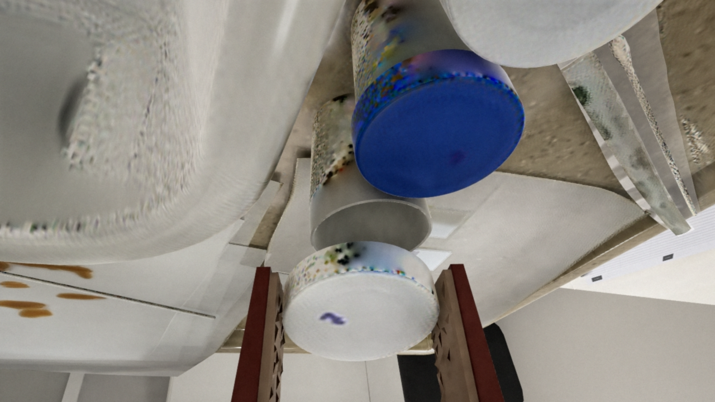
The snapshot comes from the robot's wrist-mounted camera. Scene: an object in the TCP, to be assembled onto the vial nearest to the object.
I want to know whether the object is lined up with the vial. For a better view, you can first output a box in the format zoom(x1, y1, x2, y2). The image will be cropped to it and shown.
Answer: zoom(220, 82, 540, 402)
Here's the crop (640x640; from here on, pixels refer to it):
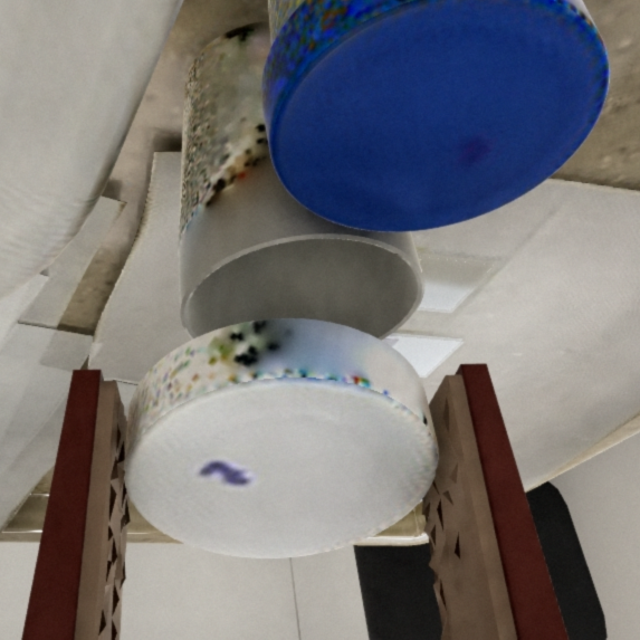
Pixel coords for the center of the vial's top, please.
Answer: (303, 309)
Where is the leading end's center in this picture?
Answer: (278, 420)
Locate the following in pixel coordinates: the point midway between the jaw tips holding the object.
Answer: (278, 410)
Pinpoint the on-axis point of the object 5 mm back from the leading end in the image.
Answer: (280, 450)
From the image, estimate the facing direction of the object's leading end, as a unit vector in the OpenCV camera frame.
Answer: [-0.06, -0.64, 0.77]
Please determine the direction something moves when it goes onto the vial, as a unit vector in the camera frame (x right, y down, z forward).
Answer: [-0.11, -0.80, 0.59]
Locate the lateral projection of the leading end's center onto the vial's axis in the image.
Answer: (320, 415)
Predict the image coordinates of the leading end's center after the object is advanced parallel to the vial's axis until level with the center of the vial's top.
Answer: (265, 314)
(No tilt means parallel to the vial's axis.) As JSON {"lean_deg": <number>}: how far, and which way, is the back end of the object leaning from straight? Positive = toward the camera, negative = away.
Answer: {"lean_deg": 14}
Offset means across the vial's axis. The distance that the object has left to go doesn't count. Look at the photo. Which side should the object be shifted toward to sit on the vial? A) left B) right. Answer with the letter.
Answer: B
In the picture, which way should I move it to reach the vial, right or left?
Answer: right
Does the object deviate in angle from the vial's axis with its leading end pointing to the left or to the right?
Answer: right
